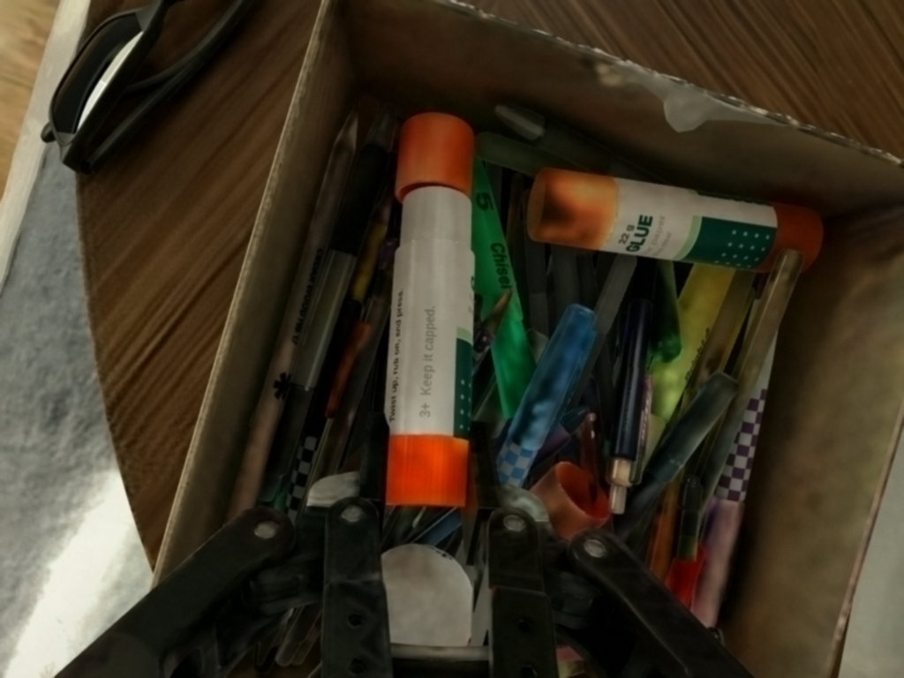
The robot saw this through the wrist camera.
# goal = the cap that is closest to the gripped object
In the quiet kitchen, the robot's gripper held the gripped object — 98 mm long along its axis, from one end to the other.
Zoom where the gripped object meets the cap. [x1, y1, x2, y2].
[310, 90, 650, 430]
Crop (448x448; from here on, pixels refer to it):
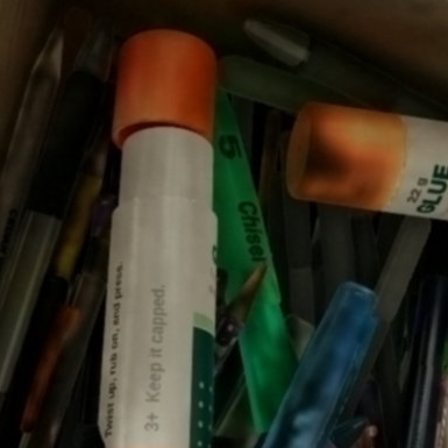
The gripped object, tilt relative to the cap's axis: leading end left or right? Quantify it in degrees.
left, 1°
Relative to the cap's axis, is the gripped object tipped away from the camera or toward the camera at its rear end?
toward
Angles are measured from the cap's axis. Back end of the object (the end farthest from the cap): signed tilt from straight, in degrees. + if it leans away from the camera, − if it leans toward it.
-7°
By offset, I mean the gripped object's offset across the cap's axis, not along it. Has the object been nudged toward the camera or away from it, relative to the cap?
Toward it
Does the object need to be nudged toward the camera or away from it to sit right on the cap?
Away from it
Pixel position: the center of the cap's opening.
(161, 142)
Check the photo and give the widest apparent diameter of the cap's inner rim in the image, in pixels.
92 px
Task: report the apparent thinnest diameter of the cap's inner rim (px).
38 px
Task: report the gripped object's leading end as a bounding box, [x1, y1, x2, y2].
[122, 126, 213, 173]
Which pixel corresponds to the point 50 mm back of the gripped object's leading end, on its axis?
(159, 337)
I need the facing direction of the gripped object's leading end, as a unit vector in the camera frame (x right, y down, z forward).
[0.03, -0.95, 0.30]
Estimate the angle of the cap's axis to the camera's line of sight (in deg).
66°
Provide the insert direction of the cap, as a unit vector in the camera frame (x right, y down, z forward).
[0.06, -0.98, 0.19]
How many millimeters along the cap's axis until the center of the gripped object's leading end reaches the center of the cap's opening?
3.6 mm
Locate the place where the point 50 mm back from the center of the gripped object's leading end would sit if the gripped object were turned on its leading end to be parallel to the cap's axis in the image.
(154, 342)
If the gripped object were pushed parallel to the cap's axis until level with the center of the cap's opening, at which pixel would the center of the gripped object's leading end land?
(168, 138)
